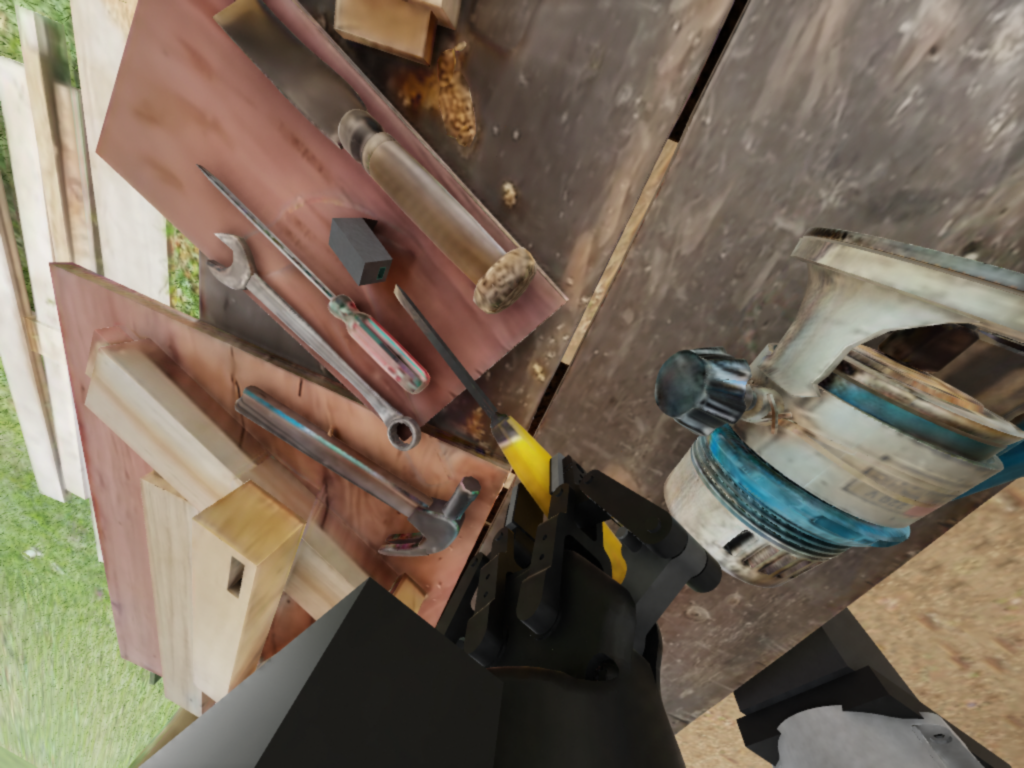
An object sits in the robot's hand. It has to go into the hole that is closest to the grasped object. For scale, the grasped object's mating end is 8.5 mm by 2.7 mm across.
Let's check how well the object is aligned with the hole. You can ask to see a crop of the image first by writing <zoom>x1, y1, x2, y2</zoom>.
<zoom>360, 230, 460, 330</zoom>
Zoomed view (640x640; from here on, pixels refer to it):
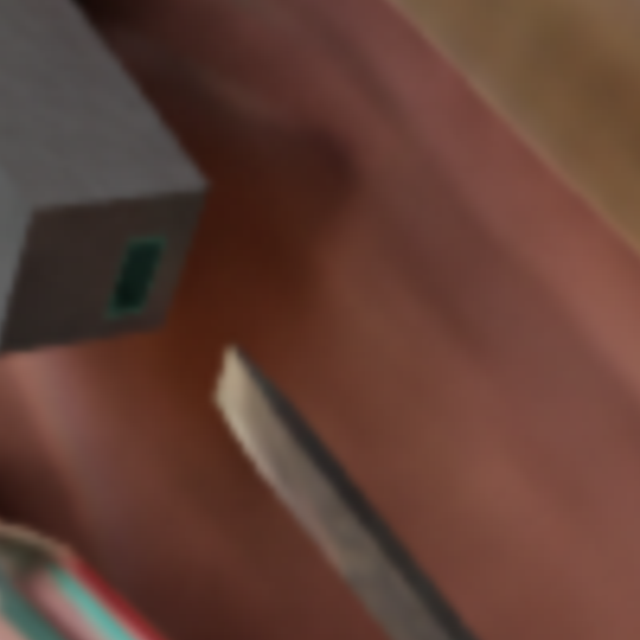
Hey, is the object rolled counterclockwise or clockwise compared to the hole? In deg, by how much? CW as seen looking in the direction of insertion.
Can't tell exactly from this view: probably between 13° clockwise and 18° counterclockwise. I'd look again from closer, or from another side.
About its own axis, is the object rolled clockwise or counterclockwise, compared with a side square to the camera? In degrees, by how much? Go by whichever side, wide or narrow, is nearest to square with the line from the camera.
Unclear from this view: probably between 60° clockwise and 29° clockwise. A closer look or another angle would help.
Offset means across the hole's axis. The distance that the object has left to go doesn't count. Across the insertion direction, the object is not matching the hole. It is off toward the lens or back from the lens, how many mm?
Toward the lens, 1.8 mm.
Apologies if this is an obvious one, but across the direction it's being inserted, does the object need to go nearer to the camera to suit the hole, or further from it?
further
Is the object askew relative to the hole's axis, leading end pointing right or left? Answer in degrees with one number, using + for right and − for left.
-2
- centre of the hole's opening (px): (136, 277)
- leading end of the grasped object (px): (224, 371)
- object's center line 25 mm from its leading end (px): (364, 550)
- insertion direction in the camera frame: [-0.60, -0.79, 0.11]
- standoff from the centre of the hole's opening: 15.6 mm
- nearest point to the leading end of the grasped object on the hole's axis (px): (217, 387)
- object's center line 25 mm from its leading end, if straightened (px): (358, 554)
